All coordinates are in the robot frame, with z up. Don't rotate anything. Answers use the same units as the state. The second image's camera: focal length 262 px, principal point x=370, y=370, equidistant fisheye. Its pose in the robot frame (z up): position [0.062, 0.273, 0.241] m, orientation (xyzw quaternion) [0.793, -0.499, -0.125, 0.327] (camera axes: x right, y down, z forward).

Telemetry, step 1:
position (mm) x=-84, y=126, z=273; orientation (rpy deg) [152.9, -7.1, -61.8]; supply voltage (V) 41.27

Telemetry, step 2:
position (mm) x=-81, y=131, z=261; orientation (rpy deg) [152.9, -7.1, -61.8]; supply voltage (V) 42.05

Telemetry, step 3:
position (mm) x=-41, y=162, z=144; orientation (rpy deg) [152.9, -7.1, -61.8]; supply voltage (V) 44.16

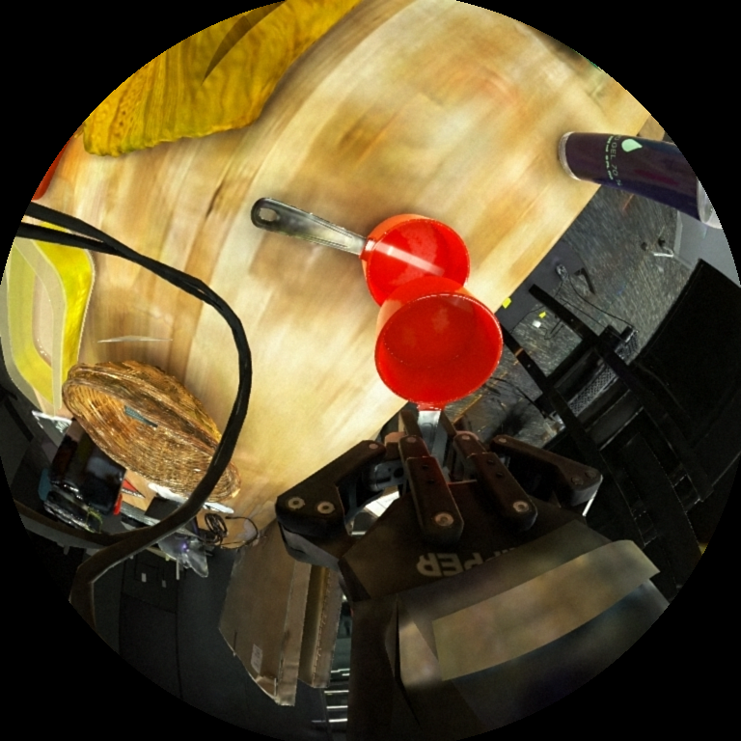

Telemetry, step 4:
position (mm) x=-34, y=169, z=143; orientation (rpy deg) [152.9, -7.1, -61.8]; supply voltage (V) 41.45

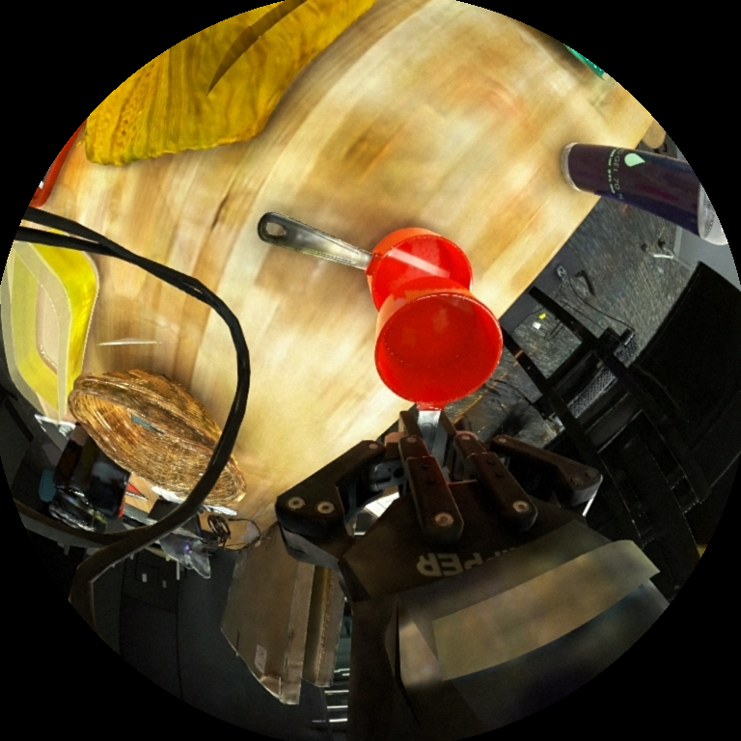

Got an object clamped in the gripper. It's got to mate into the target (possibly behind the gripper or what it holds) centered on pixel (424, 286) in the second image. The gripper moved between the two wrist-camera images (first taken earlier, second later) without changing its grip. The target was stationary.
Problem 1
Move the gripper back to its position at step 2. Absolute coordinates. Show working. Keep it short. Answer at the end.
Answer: Now at x=-34, y=169, z=143
Move by x=-47, y=-38, z=118
x: -34 - 47 = -81
y: 169 - 38 = 131
z: 143 + 118 = 261
Answer: x=-81, y=131, z=261

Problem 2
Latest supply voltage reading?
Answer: 41.45 V
